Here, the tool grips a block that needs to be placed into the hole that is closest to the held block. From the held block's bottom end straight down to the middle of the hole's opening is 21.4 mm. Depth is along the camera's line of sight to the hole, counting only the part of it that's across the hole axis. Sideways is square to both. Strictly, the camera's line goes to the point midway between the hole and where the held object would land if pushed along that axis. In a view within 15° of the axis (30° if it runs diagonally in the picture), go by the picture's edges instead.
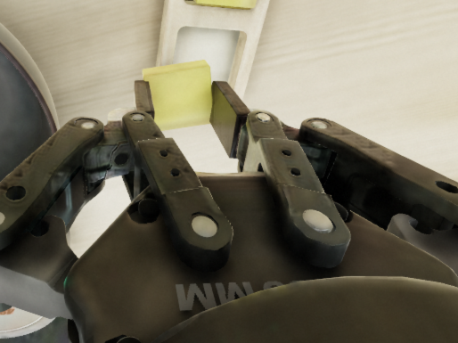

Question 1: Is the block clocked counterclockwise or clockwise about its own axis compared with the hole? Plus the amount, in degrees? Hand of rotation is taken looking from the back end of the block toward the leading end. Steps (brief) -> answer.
Across its leading end, its midline runs from (145, 96) to (207, 87)
Matched to the hole, that would run from (145, 89) to (206, 94)
So it's rolled about 14° counterclockwise
Answer: 14° counterclockwise

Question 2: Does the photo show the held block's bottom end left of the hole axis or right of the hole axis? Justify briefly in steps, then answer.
Leading end at (176, 92), hole at (207, 62)
Gap along the axis ≈ 21.4 mm
Pushed straight in, it lands at (170, 76)
Its miss has a component of 39.1 px left
Scale that way ≈ 1.76 px/mm
Offset = 39.1 / 1.76 = 22.2 mm
Answer: Left

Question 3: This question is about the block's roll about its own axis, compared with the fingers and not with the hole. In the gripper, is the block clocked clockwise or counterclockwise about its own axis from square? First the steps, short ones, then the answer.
Across its leading end, its midline runs from (145, 96) to (207, 87)
Square in the fingers, that would run from (145, 91) to (207, 92)
So it's rolled about 10° counterclockwise
Answer: Counterclockwise

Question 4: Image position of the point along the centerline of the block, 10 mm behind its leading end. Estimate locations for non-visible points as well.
(179, 100)

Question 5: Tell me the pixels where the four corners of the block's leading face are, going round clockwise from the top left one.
(141, 68), (205, 58), (209, 114), (149, 123)

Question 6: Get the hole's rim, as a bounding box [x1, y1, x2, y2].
[168, 25, 248, 94]

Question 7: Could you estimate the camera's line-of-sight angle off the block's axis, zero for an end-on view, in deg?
26

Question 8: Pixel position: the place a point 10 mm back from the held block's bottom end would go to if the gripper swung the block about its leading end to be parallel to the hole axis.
(179, 100)
